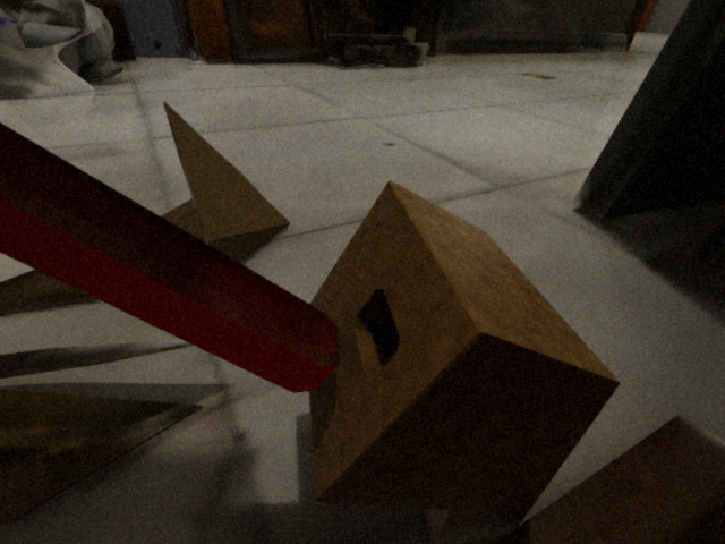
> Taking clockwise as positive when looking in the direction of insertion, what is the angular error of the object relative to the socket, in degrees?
-2.5°
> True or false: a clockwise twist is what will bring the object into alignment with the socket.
True
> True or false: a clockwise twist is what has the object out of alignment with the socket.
False
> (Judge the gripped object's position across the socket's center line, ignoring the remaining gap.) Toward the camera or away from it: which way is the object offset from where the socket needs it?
Away
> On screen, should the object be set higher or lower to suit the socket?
higher
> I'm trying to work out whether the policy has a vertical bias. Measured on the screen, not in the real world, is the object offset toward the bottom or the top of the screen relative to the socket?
Bottom
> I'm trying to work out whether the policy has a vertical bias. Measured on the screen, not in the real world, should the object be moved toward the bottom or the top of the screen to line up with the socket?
Top
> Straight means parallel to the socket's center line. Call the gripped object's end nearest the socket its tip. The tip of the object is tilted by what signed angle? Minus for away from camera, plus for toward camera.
+3.4°
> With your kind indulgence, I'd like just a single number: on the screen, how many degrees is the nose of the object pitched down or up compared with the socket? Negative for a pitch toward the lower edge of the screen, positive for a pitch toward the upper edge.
-12.7°
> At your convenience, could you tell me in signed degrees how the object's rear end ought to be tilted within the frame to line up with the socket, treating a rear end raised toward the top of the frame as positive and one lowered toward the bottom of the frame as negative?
-12.7°
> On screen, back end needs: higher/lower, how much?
Lower, 12.7°
